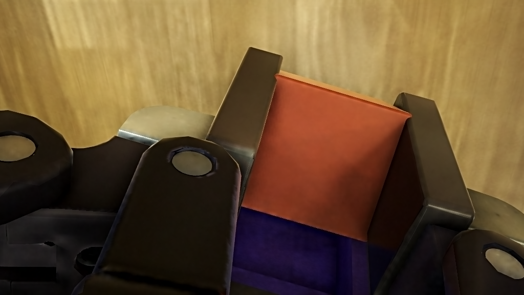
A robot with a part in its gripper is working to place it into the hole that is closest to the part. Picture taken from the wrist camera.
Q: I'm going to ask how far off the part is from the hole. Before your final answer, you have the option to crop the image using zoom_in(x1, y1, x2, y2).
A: zoom_in(160, 5, 450, 295)
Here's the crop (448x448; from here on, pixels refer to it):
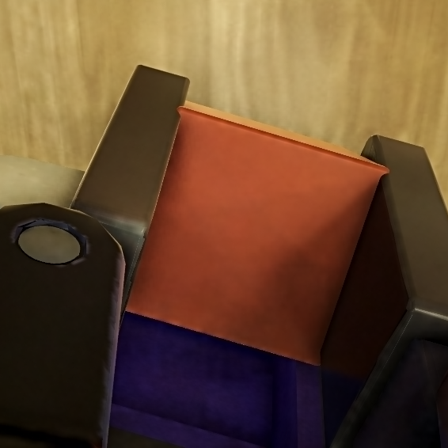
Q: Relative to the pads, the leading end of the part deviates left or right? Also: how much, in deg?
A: 0 degrees
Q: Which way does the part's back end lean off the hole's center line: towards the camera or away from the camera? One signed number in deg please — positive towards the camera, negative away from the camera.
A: -23
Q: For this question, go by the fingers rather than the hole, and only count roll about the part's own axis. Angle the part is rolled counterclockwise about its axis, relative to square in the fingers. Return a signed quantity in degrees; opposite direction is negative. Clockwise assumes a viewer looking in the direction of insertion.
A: 1
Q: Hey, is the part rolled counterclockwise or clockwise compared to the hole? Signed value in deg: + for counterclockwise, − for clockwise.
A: 0
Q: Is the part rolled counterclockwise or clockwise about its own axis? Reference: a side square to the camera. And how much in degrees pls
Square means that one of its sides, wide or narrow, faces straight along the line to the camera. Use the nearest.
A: 8 degrees counterclockwise
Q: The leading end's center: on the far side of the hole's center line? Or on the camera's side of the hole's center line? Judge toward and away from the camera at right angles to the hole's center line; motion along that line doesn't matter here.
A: Camera's side
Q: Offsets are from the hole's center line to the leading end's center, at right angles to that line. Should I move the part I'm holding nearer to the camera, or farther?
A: I should move it farther.
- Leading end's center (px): x=214, y=306
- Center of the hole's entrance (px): x=197, y=344
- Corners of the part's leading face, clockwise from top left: x=131, y=257, x=289, y=303, x=320, y=368, x=117, y=309
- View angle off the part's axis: 74 degrees
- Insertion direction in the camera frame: [-0.25, 0.79, 0.57]
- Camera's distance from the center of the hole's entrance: 10.9 cm
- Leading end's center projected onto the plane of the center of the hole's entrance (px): x=196, y=350
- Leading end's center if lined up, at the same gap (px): x=215, y=299
